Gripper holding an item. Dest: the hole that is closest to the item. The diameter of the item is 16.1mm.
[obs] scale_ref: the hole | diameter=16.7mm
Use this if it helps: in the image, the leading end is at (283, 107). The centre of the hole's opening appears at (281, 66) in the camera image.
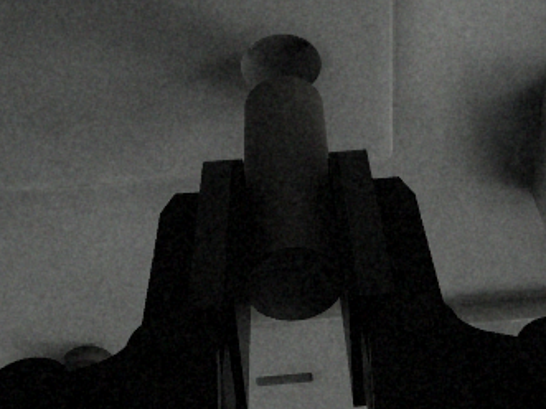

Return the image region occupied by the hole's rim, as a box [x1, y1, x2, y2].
[241, 34, 320, 96]
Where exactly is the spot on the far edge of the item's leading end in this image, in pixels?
(285, 138)
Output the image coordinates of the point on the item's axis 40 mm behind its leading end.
(290, 246)
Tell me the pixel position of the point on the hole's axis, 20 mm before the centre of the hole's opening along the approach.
(285, 130)
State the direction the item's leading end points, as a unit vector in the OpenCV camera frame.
[-0.05, -0.49, 0.87]
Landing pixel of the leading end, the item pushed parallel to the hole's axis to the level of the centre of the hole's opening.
(281, 72)
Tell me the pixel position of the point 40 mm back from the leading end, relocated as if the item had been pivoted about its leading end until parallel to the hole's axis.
(293, 263)
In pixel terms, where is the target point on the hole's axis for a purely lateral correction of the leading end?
(283, 100)
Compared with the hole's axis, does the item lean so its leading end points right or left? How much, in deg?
0°
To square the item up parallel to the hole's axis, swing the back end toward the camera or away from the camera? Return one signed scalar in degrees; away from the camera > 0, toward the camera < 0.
6
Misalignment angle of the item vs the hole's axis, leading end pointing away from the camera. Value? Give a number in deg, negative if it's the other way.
6
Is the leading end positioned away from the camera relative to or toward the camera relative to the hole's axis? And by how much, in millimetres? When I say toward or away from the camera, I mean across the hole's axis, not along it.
away, 1.8 mm
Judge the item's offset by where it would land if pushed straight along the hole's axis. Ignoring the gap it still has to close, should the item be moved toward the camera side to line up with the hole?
Yes
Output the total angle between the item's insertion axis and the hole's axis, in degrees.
6°
